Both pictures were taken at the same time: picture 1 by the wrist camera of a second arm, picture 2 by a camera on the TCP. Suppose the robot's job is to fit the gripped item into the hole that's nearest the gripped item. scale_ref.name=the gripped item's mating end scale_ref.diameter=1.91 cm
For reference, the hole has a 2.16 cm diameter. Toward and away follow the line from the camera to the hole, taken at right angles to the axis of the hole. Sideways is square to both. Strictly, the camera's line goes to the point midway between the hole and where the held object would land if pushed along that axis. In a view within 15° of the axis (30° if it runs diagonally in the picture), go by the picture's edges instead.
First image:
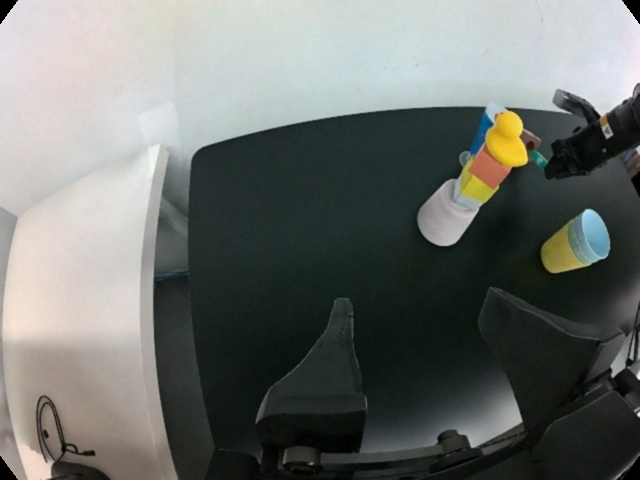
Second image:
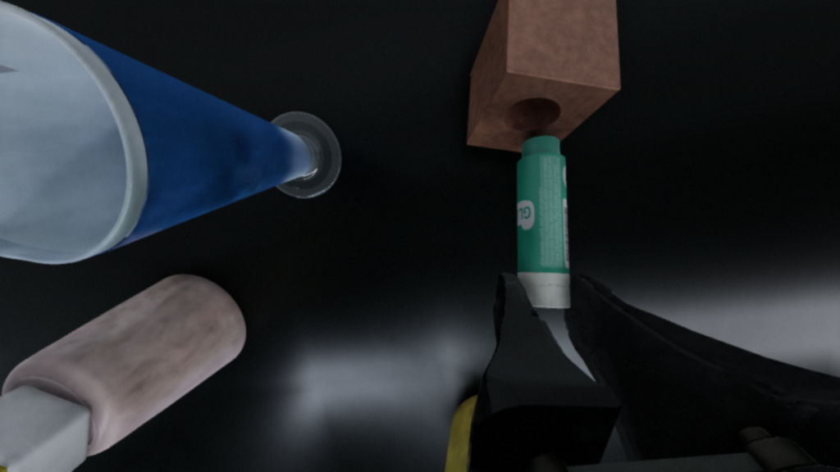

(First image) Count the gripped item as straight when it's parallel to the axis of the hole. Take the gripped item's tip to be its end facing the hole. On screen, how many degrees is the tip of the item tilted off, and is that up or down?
2.0°, up

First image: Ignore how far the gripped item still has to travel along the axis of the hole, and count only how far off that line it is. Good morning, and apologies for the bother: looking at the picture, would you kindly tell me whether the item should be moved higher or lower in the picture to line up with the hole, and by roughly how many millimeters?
Higher, by 8 mm

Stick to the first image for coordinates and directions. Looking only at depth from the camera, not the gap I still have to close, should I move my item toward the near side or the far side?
Toward the near side.

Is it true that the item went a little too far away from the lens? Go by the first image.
Yes

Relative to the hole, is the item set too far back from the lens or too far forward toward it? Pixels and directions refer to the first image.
Too far back from the lens, 11 mm.

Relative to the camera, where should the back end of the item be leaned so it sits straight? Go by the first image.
Toward the camera
